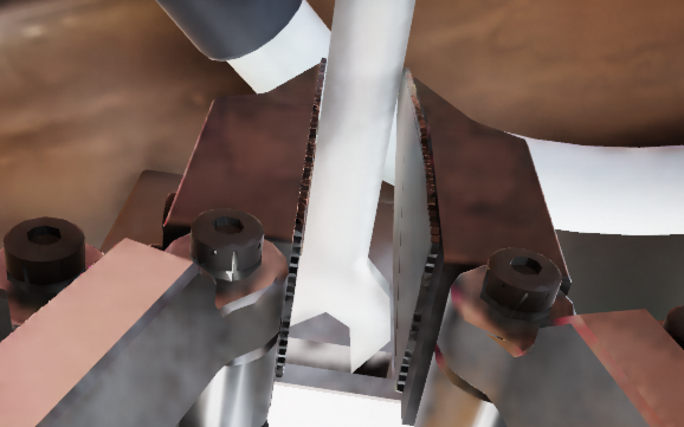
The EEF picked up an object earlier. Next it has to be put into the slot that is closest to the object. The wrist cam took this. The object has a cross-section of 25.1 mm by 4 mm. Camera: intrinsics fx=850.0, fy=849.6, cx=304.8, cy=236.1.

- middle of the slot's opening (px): (317, 354)
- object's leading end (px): (316, 362)
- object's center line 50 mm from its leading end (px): (357, 125)
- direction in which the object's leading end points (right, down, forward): [-0.12, 0.82, 0.56]
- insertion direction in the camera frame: [-0.11, 0.83, 0.54]
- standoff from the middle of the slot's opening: 2 mm
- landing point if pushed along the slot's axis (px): (315, 368)
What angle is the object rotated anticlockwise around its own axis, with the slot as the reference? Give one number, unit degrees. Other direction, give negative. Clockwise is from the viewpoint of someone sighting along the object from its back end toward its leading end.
1
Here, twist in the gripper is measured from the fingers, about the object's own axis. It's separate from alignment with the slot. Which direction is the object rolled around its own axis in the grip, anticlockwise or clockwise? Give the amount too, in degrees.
0 degrees
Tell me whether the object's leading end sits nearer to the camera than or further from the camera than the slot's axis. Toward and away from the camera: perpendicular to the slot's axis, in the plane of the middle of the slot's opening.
nearer
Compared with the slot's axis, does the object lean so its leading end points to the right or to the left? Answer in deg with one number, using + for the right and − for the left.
-1
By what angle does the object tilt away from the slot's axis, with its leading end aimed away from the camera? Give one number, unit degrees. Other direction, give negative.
1
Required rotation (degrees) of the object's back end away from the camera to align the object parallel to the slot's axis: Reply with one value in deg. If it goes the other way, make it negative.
1
